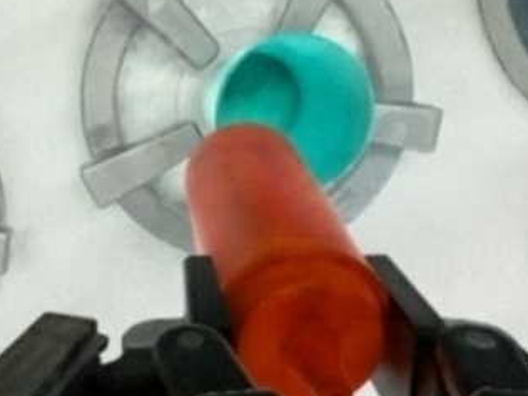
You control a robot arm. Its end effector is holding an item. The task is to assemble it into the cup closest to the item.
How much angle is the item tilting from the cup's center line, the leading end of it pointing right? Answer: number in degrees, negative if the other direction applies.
2

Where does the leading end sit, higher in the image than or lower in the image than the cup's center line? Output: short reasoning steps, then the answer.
Leading end at (243, 178), cup at (295, 115)
Gap along the axis ≈ 4.0 mm
Pushed straight in, it lands at (241, 176)
Its miss has a component of 60.9 px down in the image
Scale that way ≈ 3.27 px/mm
Offset = 60.9 / 3.27 = 18.6 mm
=> Lower

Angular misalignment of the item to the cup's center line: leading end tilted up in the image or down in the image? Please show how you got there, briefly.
Leading end at (243, 178)
50 mm back along its center line: (271, 244)
If it were straight, that would be at (282, 214)
The difference has a component of 30.0 px down in the image
At about 4.1 px/mm, that's 30.0 / 4.1 = 7.3 mm
Its rear end leans asin(7.3 / 50) = 8° that way, so its leading end points up in the image
=> Up

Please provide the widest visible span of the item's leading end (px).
120 px

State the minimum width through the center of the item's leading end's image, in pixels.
111 px

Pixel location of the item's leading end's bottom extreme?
(240, 233)

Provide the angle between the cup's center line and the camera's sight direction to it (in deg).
15 degrees

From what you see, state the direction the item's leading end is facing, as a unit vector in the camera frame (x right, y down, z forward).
[0.02, -0.33, 0.94]

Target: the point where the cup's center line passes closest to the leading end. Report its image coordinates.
(298, 116)
